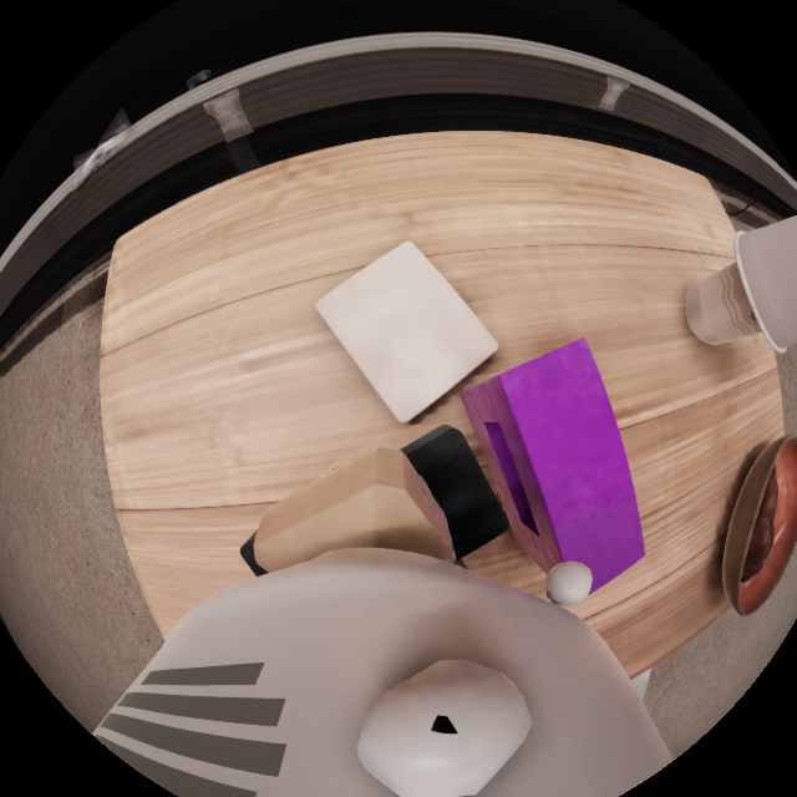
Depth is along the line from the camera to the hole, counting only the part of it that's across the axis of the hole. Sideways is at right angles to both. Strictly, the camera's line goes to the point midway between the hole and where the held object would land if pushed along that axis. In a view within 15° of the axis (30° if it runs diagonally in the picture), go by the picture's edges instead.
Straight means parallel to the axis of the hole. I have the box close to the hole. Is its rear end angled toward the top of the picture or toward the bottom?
Bottom
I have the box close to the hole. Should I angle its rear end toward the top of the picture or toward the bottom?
Top
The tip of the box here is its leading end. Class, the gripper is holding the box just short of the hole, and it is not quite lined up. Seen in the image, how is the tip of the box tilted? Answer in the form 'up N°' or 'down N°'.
up 8°
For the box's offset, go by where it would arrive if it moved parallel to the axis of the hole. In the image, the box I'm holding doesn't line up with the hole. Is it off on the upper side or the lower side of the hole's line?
upper
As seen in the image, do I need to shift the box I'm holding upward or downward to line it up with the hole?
downward
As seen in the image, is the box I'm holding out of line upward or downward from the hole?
upward
